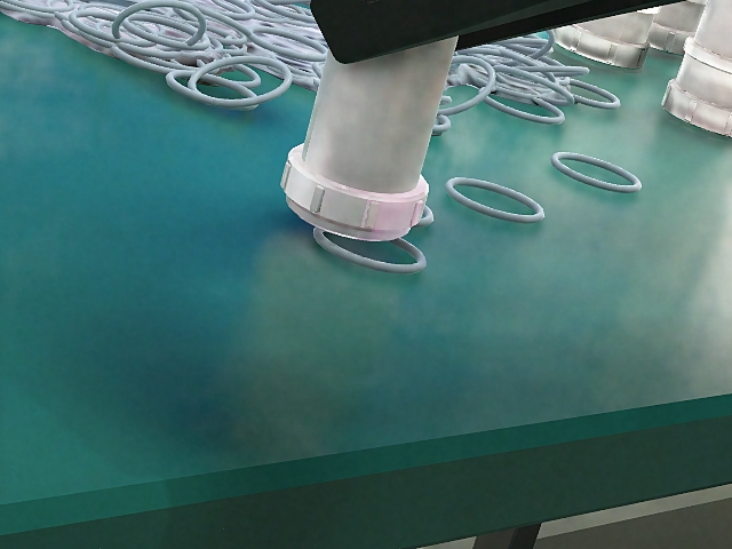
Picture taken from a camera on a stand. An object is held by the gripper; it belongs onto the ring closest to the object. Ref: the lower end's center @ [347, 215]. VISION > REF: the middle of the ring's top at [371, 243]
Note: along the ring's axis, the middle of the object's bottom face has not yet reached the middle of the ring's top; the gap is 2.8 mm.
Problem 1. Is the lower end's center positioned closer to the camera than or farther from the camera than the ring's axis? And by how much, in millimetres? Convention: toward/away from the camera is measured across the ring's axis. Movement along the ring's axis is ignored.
5.3 mm farther
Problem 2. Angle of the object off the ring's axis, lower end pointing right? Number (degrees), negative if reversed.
2.1
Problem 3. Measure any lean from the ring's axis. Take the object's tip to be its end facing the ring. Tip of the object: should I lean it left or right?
Left.
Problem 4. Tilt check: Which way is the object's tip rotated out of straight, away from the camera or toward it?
The tip is rotated 4.5° away from the camera.
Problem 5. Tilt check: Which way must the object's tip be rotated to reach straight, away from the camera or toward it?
The tip must be rotated 4.5° toward the camera.
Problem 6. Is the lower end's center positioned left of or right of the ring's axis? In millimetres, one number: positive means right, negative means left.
-6.4
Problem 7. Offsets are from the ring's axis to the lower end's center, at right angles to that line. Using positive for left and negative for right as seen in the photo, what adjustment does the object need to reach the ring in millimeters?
-6.4 mm
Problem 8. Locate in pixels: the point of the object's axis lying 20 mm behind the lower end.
[370, 126]
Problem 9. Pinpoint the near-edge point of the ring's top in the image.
[366, 260]
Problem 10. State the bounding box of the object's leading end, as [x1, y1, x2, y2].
[285, 188, 409, 242]
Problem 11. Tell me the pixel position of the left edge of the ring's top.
[314, 225]
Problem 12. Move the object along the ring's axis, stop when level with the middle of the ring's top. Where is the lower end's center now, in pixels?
[343, 227]
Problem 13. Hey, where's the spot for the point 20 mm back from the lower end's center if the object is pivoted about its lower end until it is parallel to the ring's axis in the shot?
[375, 125]
